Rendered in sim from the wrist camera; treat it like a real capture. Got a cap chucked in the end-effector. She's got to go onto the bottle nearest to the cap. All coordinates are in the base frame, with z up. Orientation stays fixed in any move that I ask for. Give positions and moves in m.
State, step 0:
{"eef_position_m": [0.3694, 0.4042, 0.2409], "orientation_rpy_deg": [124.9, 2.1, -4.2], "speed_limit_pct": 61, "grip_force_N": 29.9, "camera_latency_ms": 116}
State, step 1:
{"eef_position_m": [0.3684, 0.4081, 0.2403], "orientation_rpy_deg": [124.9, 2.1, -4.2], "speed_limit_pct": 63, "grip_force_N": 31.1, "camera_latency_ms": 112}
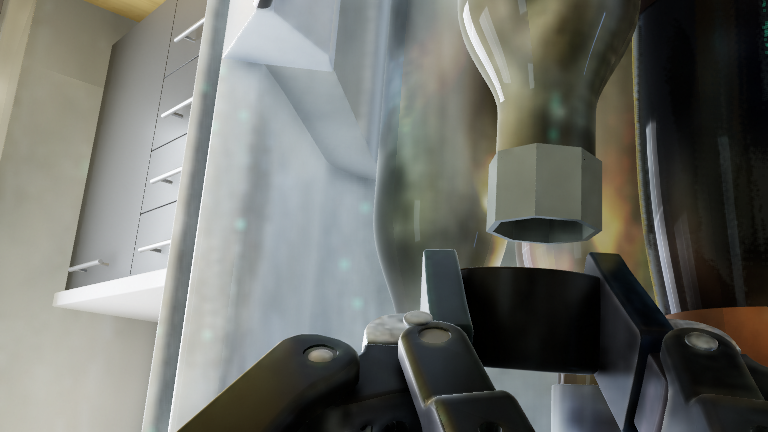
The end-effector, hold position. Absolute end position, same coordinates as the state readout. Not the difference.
[0.3684, 0.4081, 0.2403]
